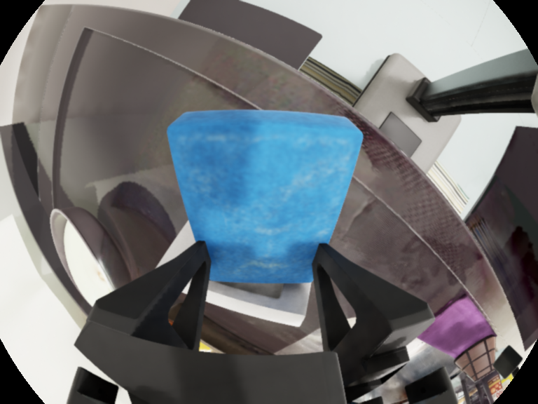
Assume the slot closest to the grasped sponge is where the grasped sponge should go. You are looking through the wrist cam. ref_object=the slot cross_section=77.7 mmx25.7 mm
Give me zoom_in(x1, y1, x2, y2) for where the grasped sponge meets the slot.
zoom_in(130, 20, 440, 330)
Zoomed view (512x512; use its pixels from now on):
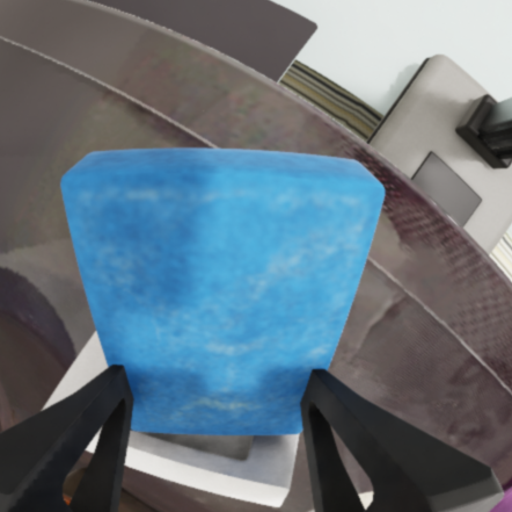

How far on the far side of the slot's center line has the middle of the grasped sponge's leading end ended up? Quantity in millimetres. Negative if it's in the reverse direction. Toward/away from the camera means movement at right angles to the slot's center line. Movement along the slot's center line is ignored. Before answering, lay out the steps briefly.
Leading end at (216, 416), slot at (170, 416)
Gap along the axis ≈ 7.5 mm
Pushed straight in, it lands at (216, 424)
Its miss has a component of 13.0 px toward the camera
Scale that way ≈ 1.88 px/mm
Offset = 13.0 / 1.88 = 6.9 mm
Answer: -6.9

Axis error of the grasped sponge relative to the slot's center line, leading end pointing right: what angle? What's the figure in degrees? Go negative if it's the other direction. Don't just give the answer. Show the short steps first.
Leading end at (216, 416)
50 mm back along its center line: (218, 337)
If it were straight, that would be at (215, 337)
The difference has a component of 2.9 px right
At about 3.07 px/mm, that's 2.9 / 3.07 = 0.9 mm
Its tail end leans asin(0.9 / 50) = 1° that way, so its leading end points left
Answer: -1

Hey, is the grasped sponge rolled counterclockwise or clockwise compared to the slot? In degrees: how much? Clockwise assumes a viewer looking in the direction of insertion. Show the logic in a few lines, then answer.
Across its leading end, its midline runs from (134, 412) to (298, 415)
Matched to the slot, that would run from (140, 394) to (298, 434)
So it's rolled about 15° counterclockwise
Answer: 15° counterclockwise

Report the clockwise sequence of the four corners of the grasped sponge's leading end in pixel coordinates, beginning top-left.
(138, 393), (295, 396), (301, 435), (131, 432)

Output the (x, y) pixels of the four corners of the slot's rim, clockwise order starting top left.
(110, 374), (259, 413), (246, 462), (86, 414)

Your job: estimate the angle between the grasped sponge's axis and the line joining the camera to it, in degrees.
30

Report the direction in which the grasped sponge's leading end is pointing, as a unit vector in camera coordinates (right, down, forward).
[-0.04, 0.76, 0.65]
